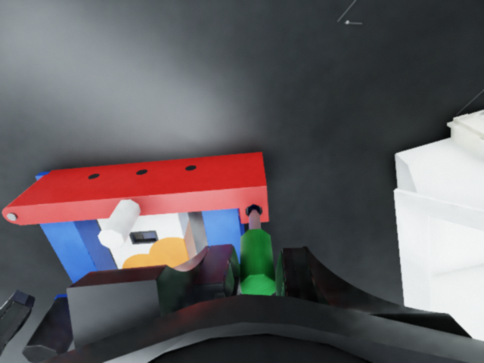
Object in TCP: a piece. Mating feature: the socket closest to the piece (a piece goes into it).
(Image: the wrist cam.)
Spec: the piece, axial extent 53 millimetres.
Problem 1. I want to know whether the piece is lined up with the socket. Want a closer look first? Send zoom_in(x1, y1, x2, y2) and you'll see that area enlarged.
zoom_in(200, 170, 300, 270)
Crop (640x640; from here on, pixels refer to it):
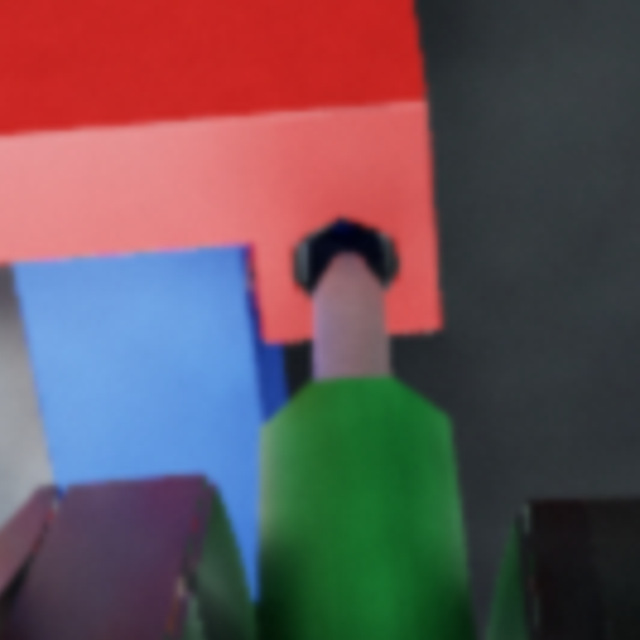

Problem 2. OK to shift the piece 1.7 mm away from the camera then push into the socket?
No. Swing the piece's tail end 3° away from the camera, pivoting on its leading end. Then make that move, and push it straight in.

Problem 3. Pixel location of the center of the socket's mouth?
(345, 266)

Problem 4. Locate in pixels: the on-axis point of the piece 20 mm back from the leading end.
(354, 413)

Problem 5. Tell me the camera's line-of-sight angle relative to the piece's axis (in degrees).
34

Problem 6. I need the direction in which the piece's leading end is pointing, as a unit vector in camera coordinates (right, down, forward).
[0.01, -0.47, 0.88]

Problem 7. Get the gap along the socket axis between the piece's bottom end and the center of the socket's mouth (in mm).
2.0

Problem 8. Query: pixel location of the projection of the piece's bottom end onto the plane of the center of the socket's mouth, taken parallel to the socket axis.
(346, 251)

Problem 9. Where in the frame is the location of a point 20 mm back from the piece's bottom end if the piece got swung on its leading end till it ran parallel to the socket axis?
(356, 422)
